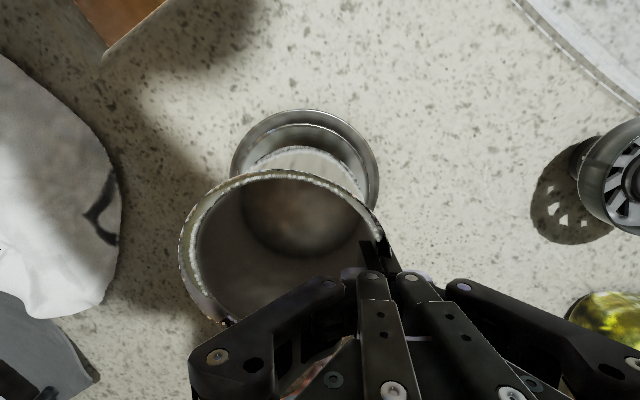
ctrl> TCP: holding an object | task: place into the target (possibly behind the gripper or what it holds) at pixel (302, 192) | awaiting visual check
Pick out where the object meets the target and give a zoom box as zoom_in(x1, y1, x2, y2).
zoom_in(170, 60, 440, 330)
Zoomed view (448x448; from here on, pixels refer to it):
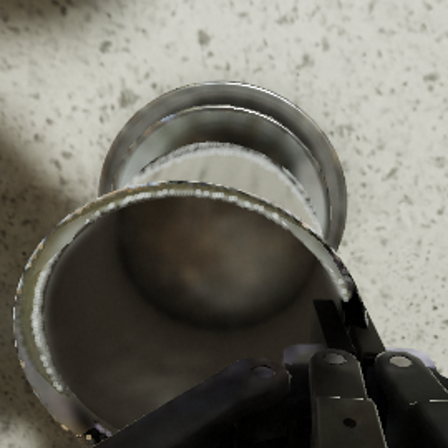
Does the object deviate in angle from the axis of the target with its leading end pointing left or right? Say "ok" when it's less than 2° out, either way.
ok
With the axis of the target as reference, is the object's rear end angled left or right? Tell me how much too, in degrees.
1° left
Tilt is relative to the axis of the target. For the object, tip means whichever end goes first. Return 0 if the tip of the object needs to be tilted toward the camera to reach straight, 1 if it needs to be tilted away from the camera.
1
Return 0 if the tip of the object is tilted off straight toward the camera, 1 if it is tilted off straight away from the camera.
0
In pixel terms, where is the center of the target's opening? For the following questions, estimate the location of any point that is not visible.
(219, 219)
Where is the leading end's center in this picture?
(217, 241)
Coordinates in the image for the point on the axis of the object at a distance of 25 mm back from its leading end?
(211, 267)
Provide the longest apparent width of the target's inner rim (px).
213
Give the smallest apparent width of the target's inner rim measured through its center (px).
200
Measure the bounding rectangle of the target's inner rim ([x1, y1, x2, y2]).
[113, 110, 326, 313]
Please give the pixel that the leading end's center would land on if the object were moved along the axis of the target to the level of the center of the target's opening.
(221, 218)
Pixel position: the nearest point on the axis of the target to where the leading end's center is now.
(215, 242)
